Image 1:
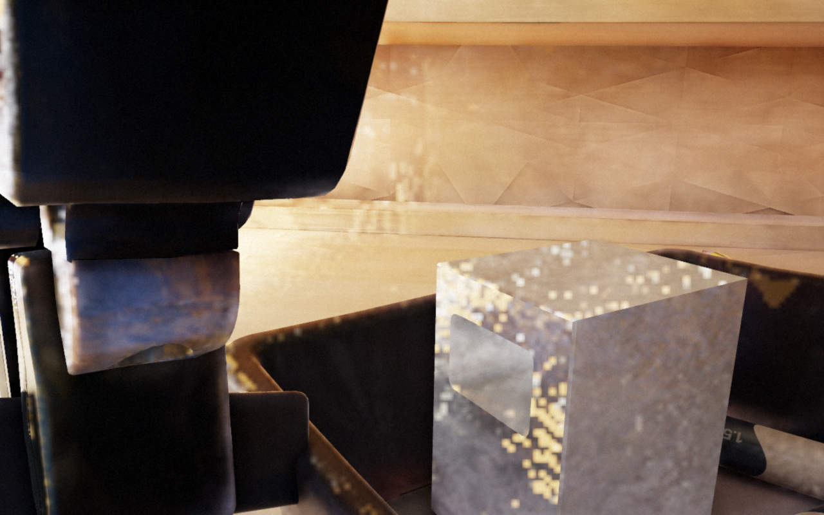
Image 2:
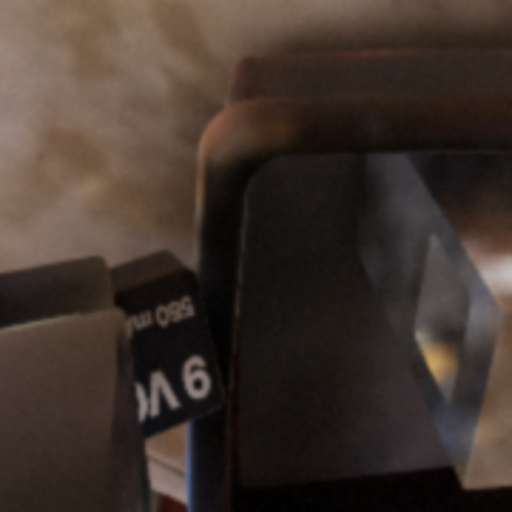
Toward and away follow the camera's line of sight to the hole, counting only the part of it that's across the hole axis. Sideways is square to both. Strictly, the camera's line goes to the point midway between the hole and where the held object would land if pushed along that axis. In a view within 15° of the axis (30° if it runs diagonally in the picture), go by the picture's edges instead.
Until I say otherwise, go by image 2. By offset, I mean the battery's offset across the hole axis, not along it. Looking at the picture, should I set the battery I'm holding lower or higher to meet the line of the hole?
lower

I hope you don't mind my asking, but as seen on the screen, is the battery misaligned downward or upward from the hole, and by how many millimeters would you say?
Upward, 2.1 mm

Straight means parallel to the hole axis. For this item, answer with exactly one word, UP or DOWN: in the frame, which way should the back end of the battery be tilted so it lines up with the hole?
UP

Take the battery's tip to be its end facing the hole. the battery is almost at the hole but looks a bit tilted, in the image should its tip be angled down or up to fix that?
its tip should be angled down.

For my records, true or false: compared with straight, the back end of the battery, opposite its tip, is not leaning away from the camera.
True

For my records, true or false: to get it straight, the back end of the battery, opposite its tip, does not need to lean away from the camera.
False

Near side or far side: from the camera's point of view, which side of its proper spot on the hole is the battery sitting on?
Far side

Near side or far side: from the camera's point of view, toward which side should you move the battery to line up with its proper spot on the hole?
Near side

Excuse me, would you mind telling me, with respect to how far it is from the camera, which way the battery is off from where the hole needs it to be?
Too far from the camera
